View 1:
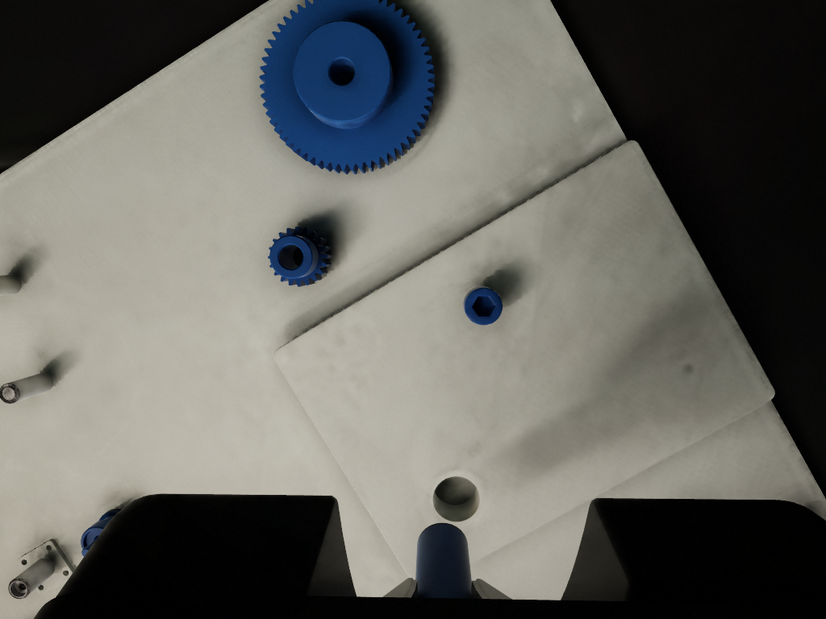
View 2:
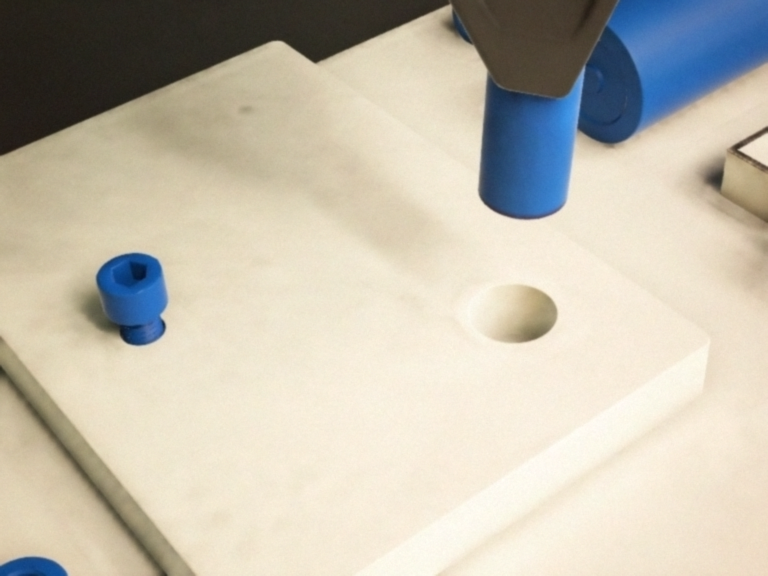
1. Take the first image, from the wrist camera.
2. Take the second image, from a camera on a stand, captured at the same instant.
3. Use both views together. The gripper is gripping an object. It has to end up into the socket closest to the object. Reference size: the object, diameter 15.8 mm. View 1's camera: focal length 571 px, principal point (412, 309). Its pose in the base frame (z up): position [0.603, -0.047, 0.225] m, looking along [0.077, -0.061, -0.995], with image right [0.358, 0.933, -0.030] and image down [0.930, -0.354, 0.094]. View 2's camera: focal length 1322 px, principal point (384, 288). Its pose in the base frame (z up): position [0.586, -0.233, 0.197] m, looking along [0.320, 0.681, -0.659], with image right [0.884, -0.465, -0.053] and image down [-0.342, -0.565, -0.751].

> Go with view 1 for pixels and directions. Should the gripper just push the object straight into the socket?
Not yet. Tilt the object's rear end 4° towards the camera, pivoting on its leading end. Shift the object 6 mm right. Then guide it straight in.
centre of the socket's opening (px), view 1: (456, 499)
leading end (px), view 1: (442, 545)
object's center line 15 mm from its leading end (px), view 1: (443, 575)
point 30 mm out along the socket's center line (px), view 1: (460, 539)
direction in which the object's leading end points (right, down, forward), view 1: [0.04, -0.16, 0.99]
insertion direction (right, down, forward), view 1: [0.03, -0.09, 1.00]
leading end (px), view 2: (522, 194)
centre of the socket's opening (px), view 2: (512, 312)
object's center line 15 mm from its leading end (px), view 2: (530, 123)
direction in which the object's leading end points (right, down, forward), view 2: [-0.02, 0.75, 0.66]
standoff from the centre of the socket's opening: 34 mm
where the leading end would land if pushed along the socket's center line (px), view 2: (519, 332)
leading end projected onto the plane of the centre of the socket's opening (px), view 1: (440, 499)
